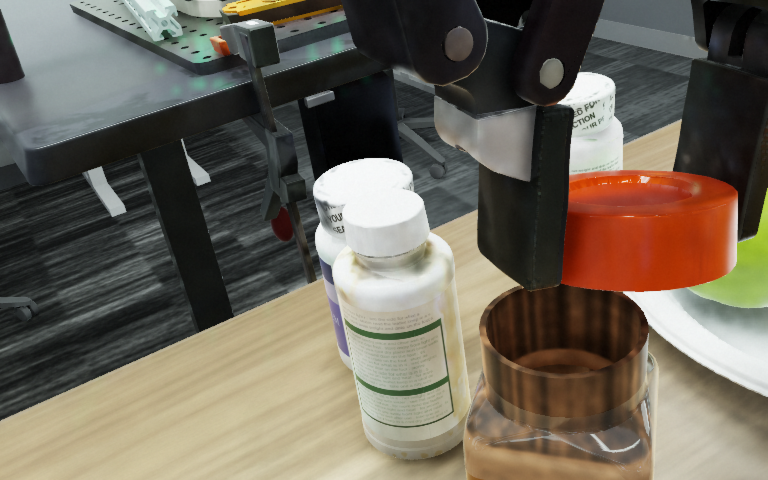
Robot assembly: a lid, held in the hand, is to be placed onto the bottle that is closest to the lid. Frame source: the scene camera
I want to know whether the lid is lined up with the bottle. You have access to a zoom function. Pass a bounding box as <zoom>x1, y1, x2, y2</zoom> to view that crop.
<zoom>308, 20, 768, 480</zoom>
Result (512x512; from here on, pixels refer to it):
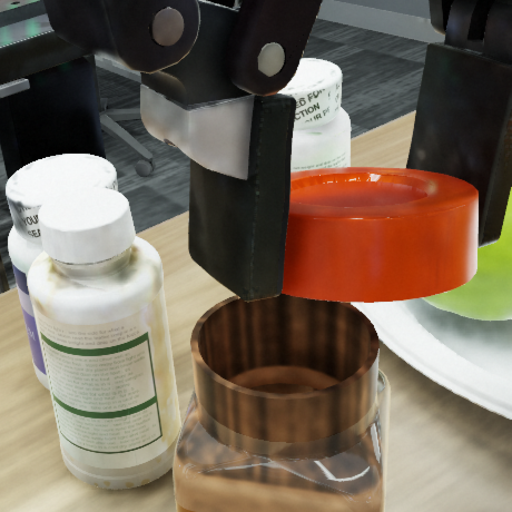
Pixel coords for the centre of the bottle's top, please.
[281, 338]
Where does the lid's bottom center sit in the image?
[352, 263]
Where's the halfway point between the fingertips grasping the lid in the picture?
[343, 265]
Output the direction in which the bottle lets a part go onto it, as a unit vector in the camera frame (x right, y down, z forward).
[0.14, 0.85, 0.50]
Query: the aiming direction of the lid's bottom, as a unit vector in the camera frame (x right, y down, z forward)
[0.08, 0.96, 0.28]
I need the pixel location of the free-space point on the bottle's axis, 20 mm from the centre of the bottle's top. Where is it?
[279, 255]
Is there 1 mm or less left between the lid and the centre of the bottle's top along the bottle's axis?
No
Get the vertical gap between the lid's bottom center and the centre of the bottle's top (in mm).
14.3 mm
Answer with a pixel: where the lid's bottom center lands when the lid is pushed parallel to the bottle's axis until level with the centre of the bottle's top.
[351, 322]
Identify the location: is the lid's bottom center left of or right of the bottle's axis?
Right
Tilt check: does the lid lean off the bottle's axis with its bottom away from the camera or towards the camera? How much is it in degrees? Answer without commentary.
Towards, 15 deg
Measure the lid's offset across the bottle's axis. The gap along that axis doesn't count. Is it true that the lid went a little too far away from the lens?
Yes
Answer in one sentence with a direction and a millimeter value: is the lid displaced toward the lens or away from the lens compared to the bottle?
It is displaced 5.8 mm away from the lens.
